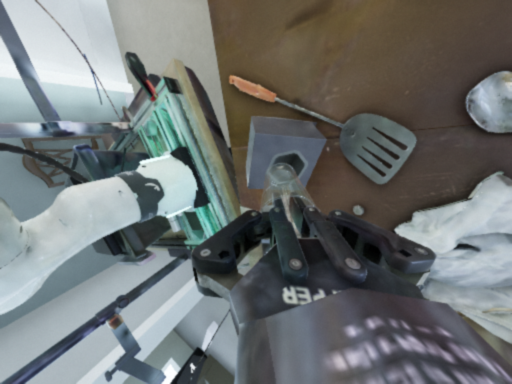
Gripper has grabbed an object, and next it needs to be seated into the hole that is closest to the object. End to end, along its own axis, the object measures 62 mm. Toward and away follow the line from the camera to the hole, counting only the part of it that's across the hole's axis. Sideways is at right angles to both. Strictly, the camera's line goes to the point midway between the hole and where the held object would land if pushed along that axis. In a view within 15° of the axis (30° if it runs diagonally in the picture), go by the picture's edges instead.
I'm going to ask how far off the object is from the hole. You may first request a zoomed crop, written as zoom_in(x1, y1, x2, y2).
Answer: zoom_in(230, 130, 330, 230)
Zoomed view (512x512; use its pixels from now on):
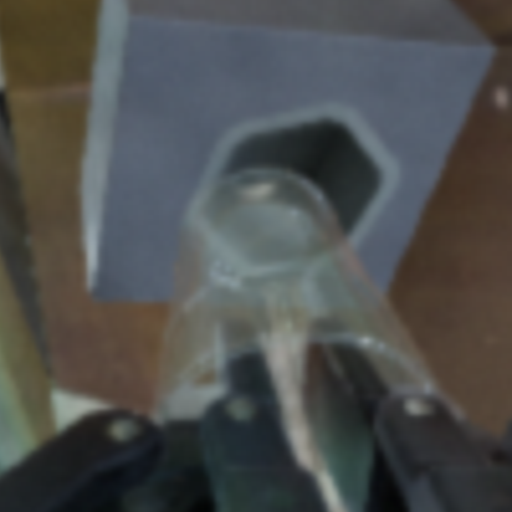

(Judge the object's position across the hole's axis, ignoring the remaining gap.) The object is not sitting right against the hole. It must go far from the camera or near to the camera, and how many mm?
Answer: Far from the camera, by 8.4 mm.

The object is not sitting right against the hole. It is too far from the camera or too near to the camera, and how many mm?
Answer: Too near to the camera, by 8.4 mm.

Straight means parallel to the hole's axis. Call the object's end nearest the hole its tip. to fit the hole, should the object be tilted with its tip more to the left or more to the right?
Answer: left

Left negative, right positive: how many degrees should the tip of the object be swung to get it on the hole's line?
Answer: -5°

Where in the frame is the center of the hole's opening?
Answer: [292, 197]

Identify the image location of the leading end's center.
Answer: [255, 227]

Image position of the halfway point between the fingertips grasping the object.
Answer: [274, 360]

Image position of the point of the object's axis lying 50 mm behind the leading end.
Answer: [285, 386]

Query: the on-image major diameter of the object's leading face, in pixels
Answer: 151 px

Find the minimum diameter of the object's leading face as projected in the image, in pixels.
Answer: 116 px

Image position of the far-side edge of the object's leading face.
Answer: [275, 278]

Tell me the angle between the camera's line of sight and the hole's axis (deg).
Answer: 39°

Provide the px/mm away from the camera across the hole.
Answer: 3.0

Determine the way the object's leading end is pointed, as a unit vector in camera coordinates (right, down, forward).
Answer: [-0.01, -0.70, 0.71]

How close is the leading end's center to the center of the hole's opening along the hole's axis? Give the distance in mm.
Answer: 16.0 mm

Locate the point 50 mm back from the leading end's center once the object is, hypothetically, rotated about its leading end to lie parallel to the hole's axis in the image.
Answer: [307, 383]

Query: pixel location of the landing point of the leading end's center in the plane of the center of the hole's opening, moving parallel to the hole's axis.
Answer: [242, 188]
